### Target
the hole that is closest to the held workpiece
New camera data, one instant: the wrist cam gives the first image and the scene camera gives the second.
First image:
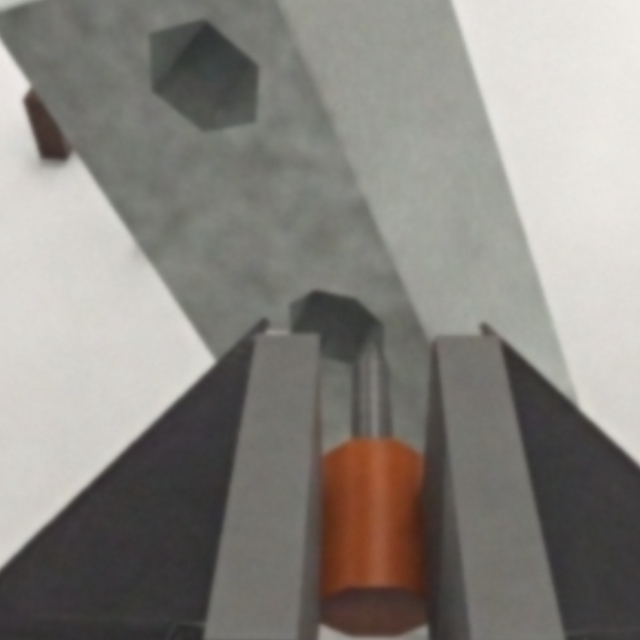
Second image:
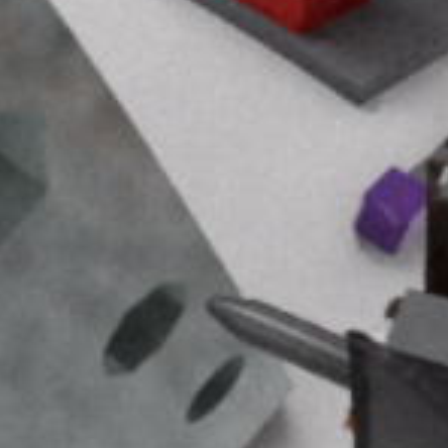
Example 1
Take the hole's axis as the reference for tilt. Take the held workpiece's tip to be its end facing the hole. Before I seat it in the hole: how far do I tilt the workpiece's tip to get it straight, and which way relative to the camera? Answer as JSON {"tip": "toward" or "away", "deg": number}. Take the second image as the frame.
{"tip": "away", "deg": 8}
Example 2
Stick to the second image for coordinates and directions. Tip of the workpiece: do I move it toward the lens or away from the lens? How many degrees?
Away from the lens, 8°
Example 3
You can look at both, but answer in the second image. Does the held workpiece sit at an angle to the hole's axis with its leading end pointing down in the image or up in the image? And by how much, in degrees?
down, 15°
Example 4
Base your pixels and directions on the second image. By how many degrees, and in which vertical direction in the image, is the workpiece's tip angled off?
15° down
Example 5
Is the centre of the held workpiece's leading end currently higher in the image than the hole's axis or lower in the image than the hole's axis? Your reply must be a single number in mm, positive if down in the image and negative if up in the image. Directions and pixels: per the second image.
-6.9
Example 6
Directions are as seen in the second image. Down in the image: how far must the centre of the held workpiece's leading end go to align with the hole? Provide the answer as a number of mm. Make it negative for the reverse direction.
+6.9
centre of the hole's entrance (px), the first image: [336, 328]
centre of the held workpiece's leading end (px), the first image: [370, 342]
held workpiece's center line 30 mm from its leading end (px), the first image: [373, 552]
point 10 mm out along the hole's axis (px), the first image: [313, 383]
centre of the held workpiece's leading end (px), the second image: [208, 302]
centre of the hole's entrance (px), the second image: [145, 330]
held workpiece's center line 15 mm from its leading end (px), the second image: [332, 357]
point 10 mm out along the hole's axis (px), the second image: [209, 384]
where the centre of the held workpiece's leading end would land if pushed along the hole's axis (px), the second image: [181, 281]
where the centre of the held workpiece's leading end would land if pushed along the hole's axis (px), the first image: [379, 320]
